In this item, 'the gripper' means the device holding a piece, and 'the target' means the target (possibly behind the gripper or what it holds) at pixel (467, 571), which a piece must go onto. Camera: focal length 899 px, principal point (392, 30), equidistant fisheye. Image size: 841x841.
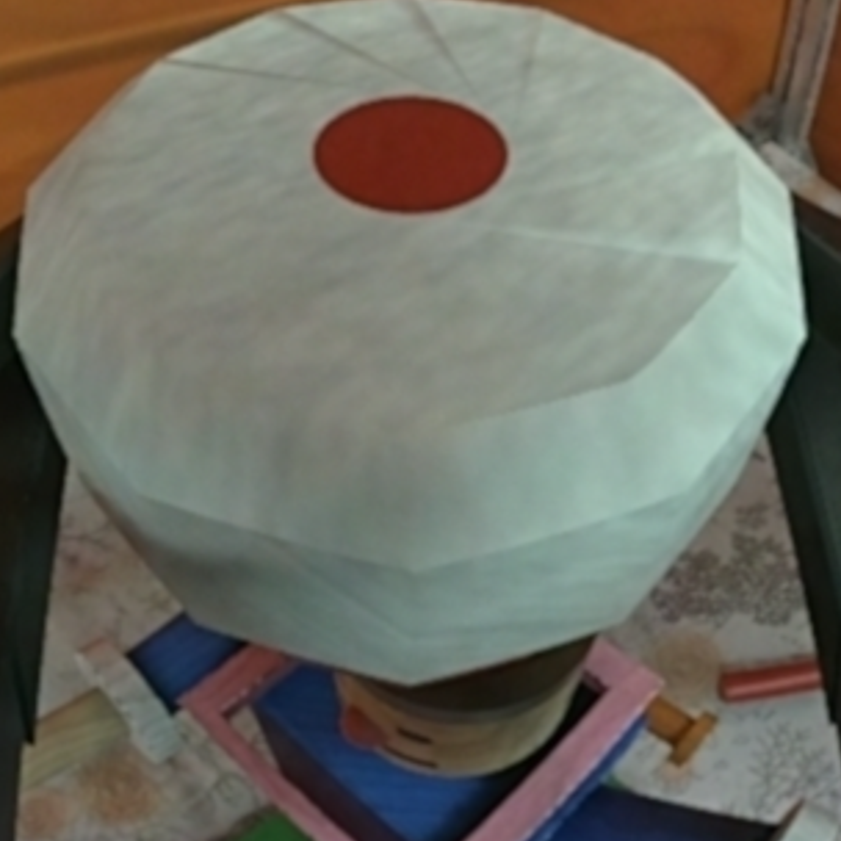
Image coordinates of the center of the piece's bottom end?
(406, 494)

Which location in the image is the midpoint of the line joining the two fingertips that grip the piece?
(406, 249)

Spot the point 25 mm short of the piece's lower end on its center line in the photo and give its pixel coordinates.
(407, 386)

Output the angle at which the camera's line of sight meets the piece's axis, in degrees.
30.8

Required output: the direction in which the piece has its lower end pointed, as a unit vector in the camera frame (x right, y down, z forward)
[0.00, 0.87, 0.49]

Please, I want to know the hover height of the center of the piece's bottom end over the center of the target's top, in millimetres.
24

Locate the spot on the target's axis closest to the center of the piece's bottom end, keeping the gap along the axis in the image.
(476, 491)

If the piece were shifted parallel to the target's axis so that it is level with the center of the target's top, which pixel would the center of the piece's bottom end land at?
(405, 574)

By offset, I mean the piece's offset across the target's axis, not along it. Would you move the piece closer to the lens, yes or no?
No

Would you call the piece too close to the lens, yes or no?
Yes

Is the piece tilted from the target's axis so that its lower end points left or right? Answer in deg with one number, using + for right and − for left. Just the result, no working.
-0.4

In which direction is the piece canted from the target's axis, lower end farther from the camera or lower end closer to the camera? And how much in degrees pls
1.7 deg farther
